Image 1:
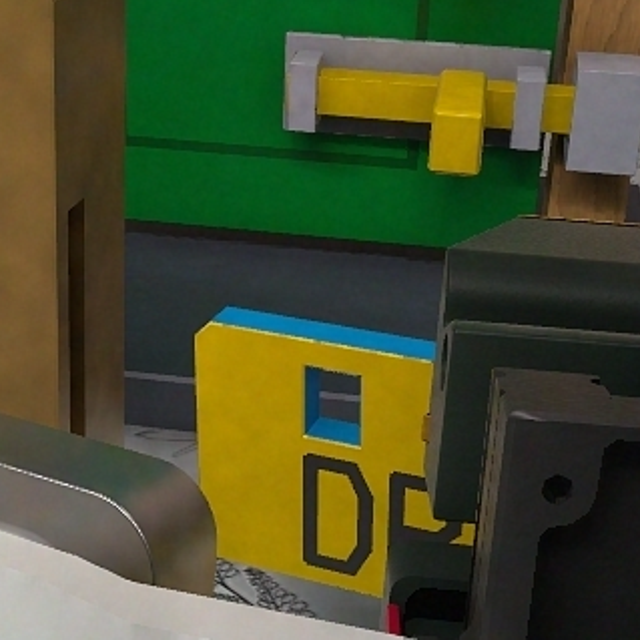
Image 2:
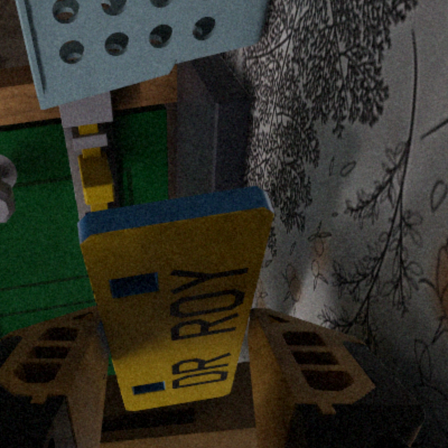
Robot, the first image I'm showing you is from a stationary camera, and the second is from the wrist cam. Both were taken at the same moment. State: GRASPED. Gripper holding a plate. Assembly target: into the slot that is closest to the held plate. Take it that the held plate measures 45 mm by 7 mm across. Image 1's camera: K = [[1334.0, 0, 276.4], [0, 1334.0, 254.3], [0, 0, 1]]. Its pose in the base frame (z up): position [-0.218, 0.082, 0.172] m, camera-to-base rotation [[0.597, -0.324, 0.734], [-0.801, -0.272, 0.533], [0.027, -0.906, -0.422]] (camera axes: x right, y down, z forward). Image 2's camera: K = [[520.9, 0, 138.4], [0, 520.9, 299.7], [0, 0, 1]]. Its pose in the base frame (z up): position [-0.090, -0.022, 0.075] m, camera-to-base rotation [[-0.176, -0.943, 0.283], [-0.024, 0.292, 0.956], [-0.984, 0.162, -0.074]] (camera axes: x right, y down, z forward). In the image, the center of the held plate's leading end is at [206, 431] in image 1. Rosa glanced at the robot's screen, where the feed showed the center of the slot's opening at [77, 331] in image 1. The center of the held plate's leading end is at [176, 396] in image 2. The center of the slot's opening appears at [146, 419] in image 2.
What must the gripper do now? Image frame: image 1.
Tilt the plate's tail end 4° up in the image and 11° farther from the camera, pivoting on its leading end. Twist it 3° clockwise, as seen from its tail end. Move the plate 14.0 mm up in the image and 3.2 mm closer to the camera. Then slide it straight in.
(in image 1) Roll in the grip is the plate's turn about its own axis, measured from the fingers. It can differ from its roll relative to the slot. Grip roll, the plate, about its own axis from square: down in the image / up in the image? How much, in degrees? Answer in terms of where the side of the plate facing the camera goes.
Down, 11°
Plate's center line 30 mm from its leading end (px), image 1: [373, 467]
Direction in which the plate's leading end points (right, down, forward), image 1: [-0.92, -0.14, 0.36]
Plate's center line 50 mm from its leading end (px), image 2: [176, 347]
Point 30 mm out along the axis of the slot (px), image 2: [143, 385]
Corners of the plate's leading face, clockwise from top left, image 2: [127, 396], [222, 380], [226, 395], [129, 412]
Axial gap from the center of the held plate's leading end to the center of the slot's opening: 24.1 mm
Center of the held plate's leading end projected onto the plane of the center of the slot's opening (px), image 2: [176, 423]
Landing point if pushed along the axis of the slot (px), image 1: [71, 413]
